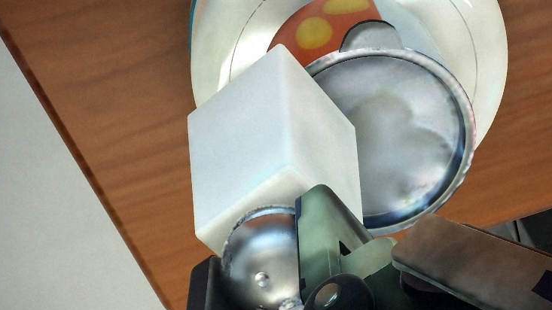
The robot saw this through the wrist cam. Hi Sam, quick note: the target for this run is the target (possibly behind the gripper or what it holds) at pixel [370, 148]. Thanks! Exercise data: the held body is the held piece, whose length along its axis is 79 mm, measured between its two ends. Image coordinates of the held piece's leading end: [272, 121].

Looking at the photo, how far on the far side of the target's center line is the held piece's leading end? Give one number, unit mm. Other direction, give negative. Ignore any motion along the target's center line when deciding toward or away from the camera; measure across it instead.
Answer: -14.9

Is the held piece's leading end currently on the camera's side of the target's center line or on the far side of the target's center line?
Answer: Camera's side

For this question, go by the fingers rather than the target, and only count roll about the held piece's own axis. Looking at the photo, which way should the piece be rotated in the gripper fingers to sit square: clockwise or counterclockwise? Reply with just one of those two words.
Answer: clockwise

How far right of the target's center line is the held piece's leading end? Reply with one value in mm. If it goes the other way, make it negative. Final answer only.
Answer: -27.1

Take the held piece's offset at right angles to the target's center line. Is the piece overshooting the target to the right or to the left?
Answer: left

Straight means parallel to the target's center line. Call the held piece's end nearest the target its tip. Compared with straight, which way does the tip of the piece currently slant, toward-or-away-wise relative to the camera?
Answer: Toward the camera

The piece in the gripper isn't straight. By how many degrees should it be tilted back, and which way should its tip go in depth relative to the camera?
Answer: 2°, tip away from the camera

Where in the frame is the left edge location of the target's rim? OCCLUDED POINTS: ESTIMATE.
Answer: [275, 165]

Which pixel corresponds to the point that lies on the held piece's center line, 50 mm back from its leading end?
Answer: [276, 219]

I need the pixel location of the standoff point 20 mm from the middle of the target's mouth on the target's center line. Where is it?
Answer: [379, 181]

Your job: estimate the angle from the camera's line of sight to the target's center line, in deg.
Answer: 29°

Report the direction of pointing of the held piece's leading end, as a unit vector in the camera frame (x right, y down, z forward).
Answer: [-0.08, -0.56, 0.82]

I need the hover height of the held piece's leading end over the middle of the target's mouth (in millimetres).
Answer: 1.1 mm

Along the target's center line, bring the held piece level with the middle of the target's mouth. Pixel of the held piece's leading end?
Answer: [272, 120]

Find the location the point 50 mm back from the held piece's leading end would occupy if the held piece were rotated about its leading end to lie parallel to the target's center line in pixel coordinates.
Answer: [277, 214]
